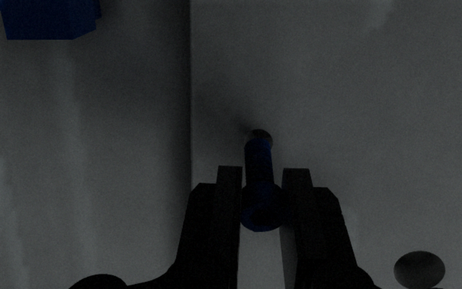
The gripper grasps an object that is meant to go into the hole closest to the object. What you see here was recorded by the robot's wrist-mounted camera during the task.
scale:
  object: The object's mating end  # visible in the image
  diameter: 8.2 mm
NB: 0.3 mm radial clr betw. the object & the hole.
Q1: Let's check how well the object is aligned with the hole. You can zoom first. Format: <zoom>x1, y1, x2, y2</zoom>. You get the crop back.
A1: <zoom>190, 80, 330, 220</zoom>
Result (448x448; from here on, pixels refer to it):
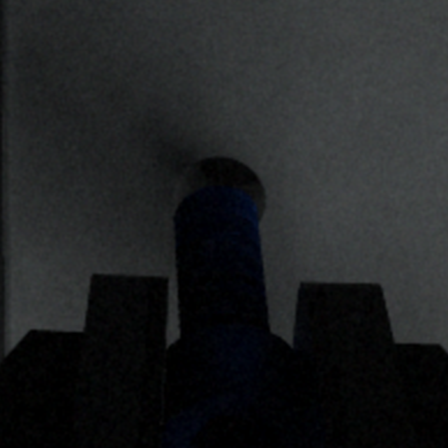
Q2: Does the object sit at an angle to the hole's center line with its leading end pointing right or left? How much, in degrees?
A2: Left, 13 deg
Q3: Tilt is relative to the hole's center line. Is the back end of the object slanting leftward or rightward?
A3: It slants rightward.
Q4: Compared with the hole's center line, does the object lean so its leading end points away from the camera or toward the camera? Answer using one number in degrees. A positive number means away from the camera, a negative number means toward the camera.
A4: -16
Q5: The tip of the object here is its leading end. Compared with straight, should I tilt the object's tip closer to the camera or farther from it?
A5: Farther from the camera.
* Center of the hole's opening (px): (219, 199)
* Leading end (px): (215, 214)
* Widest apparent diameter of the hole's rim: 88 px
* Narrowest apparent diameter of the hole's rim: 79 px
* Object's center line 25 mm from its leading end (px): (231, 413)
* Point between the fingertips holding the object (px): (231, 413)
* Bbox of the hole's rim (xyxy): [176, 158, 264, 239]
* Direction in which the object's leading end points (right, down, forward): [-0.01, -0.68, 0.73]
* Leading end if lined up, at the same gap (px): (215, 218)
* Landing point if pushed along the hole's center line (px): (220, 195)
